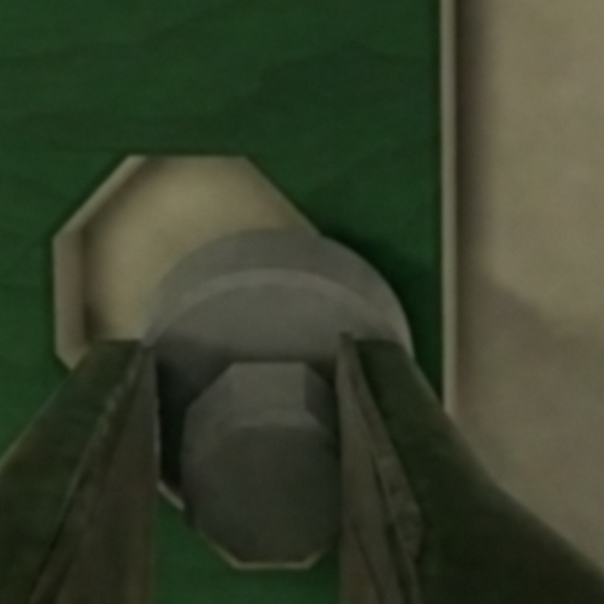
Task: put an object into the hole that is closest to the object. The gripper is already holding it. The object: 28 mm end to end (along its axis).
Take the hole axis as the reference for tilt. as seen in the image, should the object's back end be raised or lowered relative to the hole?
it should be raised.
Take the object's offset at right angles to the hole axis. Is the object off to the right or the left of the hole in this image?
The right
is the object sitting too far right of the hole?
yes
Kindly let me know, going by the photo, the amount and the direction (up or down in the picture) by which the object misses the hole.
Down, 3.2 mm
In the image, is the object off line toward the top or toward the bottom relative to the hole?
Toward the bottom
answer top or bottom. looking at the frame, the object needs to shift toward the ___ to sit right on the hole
top
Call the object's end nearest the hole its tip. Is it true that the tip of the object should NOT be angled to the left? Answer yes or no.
yes
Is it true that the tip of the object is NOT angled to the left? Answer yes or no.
no
